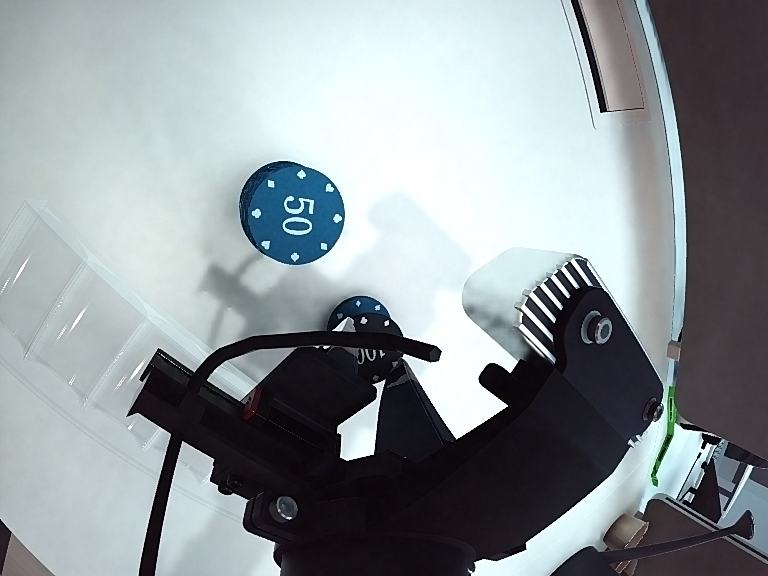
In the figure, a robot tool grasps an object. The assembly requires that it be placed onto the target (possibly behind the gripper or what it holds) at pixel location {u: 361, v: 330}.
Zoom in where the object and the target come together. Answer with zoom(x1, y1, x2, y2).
zoom(290, 260, 460, 430)
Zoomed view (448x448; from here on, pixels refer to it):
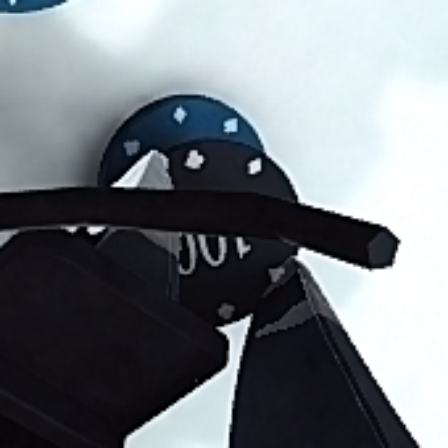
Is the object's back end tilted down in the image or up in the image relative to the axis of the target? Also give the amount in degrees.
3° up
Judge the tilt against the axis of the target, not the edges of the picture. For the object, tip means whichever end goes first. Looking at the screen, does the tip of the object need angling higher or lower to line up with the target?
Higher
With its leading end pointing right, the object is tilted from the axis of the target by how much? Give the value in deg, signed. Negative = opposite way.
4
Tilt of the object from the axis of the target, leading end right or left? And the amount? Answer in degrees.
4° right
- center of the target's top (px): (188, 186)
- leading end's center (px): (206, 233)
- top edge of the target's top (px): (186, 99)
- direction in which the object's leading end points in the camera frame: [-0.34, -0.16, 0.93]
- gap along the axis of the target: 23.0 mm
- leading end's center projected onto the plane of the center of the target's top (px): (166, 197)
